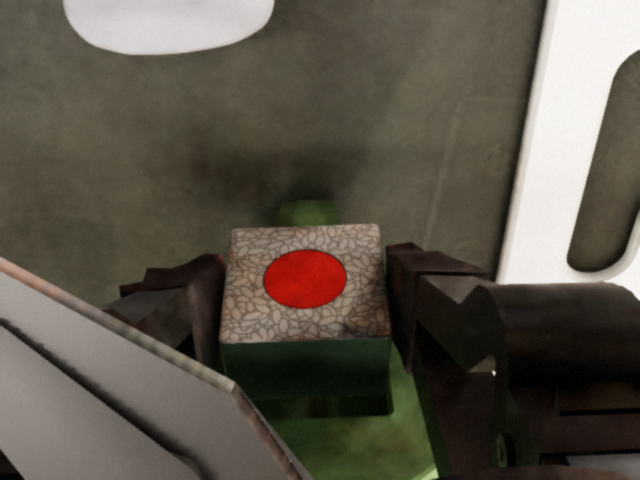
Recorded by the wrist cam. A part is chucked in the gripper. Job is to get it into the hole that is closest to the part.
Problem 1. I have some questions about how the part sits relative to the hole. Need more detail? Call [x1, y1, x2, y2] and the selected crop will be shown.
[100, 140, 440, 480]
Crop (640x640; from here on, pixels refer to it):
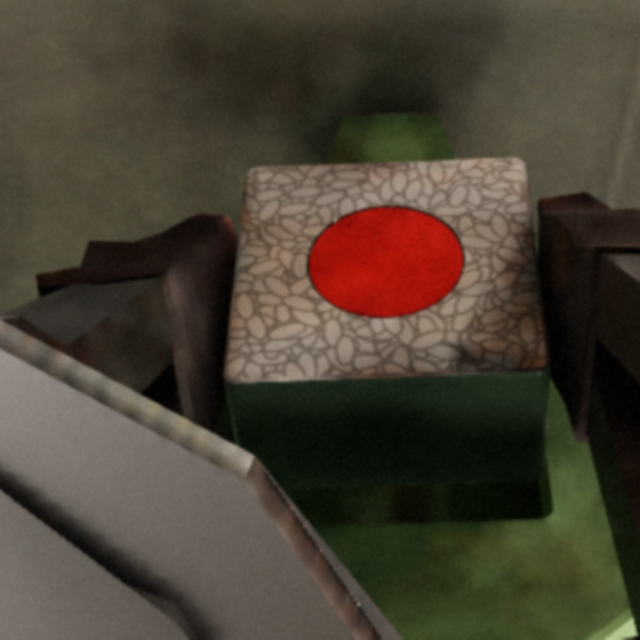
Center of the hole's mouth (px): [394, 406]
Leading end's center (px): [393, 371]
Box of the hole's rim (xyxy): [236, 302, 554, 529]
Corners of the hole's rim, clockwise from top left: [259, 312], [526, 302], [554, 518], [236, 529]
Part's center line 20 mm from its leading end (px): [386, 262]
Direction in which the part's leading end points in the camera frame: [0.03, 0.74, 0.67]
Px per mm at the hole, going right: 7.8
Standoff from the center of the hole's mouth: 2.0 mm
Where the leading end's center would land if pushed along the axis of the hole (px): [393, 381]

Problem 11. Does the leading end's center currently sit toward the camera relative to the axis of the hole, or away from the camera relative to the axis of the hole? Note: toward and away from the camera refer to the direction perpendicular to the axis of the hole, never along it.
Away

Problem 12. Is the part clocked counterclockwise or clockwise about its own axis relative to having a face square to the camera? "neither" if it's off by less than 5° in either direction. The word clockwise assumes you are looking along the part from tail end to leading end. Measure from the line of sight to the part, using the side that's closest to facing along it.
neither

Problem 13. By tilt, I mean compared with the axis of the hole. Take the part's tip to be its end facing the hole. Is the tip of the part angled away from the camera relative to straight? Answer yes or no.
yes

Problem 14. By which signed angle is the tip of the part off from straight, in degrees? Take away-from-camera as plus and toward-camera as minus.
+4°

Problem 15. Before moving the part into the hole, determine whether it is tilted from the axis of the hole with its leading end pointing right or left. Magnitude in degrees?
0°

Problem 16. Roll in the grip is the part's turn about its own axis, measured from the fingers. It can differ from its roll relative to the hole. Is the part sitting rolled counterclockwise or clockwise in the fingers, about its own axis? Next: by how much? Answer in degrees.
Clockwise, 1°
